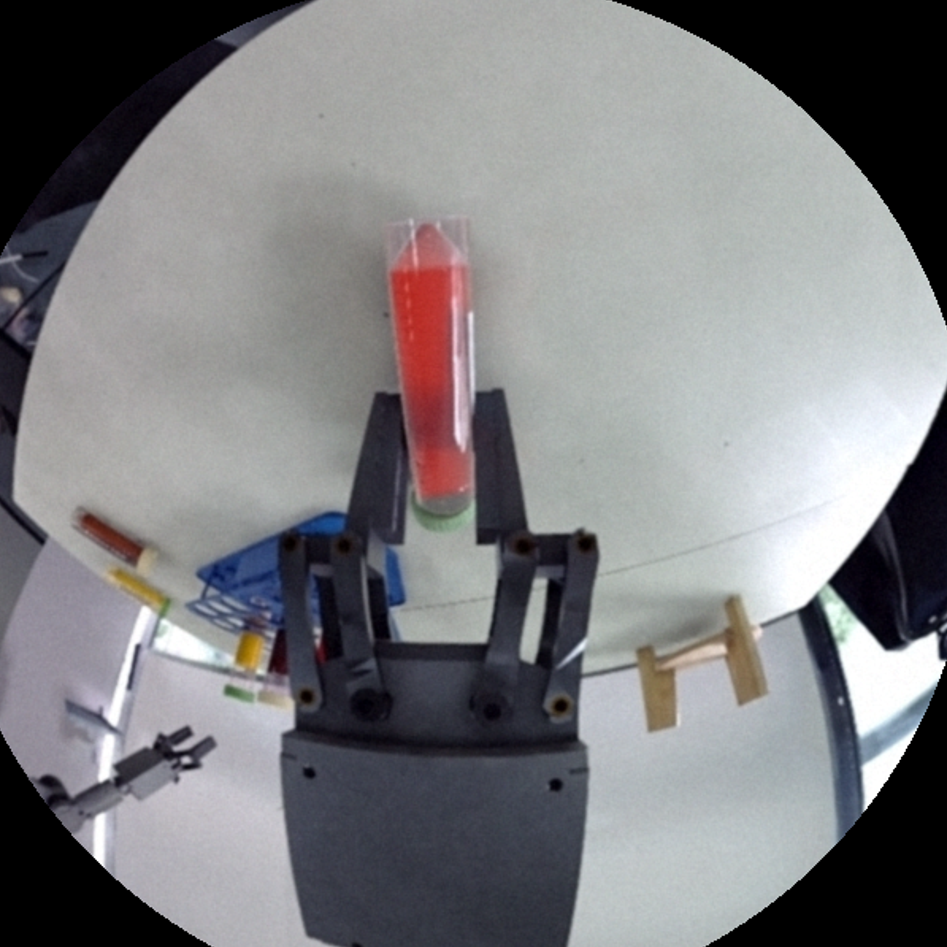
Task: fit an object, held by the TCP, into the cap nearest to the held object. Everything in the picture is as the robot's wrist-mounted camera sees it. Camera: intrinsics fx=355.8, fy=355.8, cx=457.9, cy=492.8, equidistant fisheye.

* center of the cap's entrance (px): (442, 495)
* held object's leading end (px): (445, 494)
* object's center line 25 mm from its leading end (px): (442, 449)
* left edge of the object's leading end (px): (416, 498)
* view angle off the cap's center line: 44°
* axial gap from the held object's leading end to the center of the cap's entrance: 15.6 mm
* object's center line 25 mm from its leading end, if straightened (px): (437, 453)
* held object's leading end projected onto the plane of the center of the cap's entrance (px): (449, 515)
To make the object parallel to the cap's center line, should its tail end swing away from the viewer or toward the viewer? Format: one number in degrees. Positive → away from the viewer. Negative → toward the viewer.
-4
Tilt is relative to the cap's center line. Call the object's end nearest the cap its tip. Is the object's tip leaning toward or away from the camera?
It's leaning toward the camera.
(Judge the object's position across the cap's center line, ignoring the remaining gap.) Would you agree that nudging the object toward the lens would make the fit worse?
Yes
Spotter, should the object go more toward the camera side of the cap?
No
